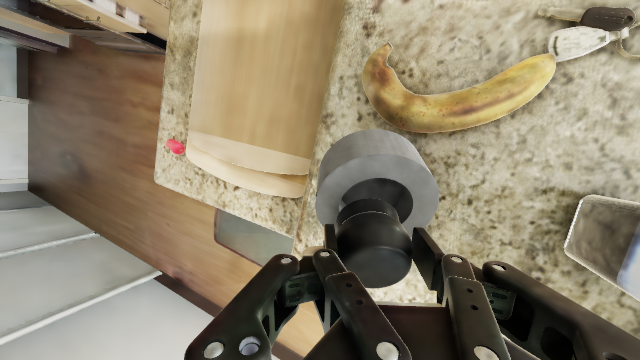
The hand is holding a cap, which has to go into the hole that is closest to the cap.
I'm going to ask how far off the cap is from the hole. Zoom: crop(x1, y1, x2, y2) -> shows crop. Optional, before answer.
crop(260, 160, 430, 330)
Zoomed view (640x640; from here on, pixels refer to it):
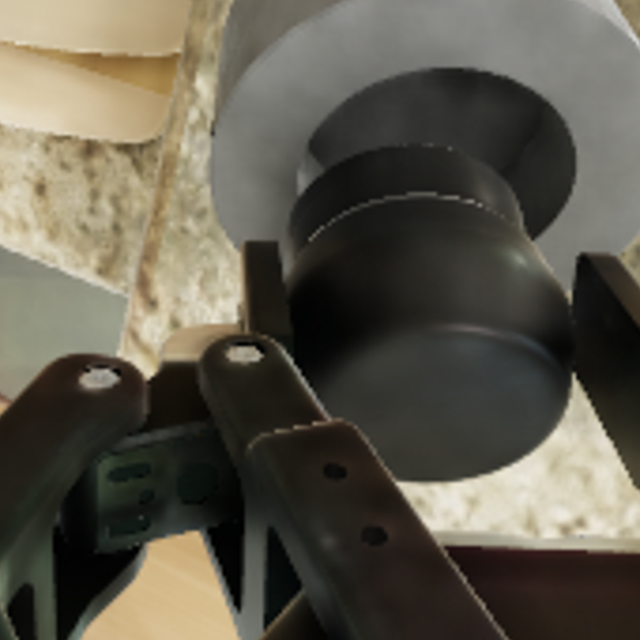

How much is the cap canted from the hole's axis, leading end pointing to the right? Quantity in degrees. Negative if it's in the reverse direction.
-1

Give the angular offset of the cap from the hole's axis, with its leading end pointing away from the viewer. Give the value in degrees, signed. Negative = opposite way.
1

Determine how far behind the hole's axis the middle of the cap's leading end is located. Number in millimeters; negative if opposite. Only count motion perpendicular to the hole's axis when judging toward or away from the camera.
5.3
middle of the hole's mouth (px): [435, 180]
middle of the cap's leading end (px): [402, 234]
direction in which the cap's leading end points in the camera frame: [0.04, -0.55, 0.84]
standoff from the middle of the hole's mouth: 8.8 mm
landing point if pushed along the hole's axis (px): [398, 205]
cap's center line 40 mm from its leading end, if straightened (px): [429, 403]
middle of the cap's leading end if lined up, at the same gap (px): [441, 209]
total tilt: 1 deg
